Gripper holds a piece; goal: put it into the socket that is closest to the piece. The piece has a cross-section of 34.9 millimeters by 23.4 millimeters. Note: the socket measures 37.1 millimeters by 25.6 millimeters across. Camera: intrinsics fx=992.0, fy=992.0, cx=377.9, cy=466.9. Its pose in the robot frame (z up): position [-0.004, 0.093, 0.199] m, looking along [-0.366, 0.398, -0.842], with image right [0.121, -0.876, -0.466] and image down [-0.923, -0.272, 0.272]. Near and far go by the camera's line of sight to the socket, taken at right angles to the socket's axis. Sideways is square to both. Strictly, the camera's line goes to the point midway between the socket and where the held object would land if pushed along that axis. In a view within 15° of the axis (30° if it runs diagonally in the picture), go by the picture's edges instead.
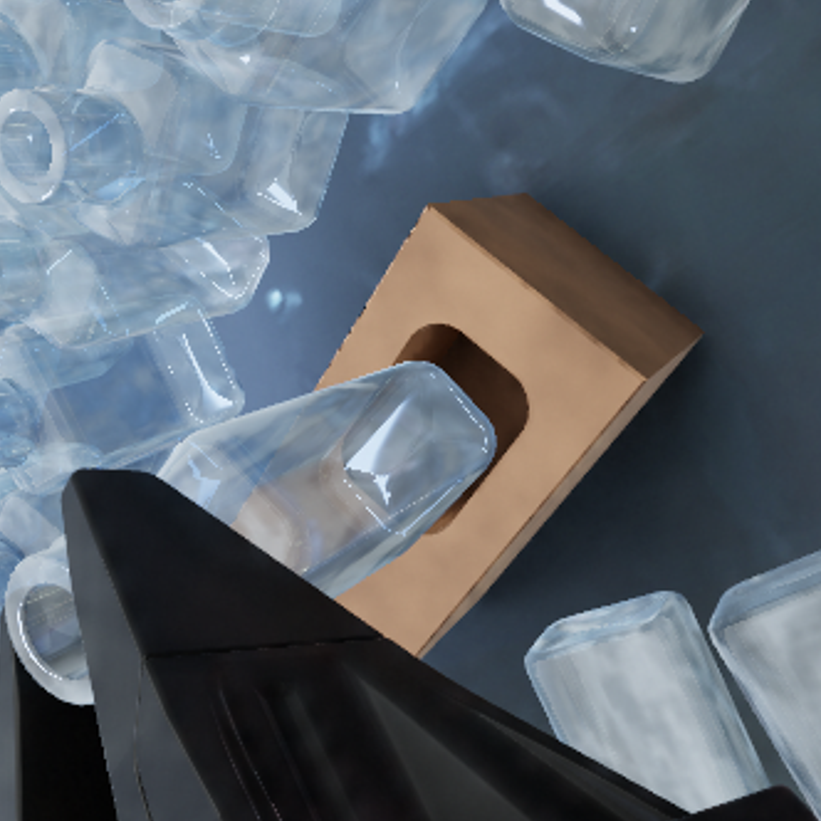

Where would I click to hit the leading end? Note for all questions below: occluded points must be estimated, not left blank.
x=410, y=456

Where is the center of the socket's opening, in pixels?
x=430, y=433

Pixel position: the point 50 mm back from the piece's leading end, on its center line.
x=234, y=544

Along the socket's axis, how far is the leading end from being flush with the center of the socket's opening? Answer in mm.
2.7 mm

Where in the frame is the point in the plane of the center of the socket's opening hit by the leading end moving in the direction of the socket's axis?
x=417, y=452

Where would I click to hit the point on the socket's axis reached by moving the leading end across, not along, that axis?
x=423, y=436

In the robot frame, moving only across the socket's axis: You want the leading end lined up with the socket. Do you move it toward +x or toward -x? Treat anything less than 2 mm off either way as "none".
+x

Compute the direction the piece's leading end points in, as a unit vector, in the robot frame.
[-0.01, -0.05, -1.00]

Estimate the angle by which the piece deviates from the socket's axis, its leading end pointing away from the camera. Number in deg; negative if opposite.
-1

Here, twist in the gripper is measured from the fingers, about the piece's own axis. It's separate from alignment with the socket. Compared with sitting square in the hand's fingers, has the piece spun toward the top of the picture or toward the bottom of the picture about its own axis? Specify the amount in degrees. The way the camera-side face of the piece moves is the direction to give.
down, 4°

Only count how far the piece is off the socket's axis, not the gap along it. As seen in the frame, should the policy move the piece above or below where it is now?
Above

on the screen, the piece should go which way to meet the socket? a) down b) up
b

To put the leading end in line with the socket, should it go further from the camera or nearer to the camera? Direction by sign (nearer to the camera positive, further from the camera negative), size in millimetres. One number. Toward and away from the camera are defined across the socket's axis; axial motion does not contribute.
+4.4

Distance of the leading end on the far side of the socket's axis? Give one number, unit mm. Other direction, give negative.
+4.4

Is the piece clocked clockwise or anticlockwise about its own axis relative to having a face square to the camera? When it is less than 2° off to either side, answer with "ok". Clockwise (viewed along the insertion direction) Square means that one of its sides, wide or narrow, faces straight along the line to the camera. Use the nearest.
anticlockwise

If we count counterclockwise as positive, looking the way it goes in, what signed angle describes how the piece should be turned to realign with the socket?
6°

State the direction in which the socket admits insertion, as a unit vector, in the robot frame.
[0.00, 0.00, -1.00]
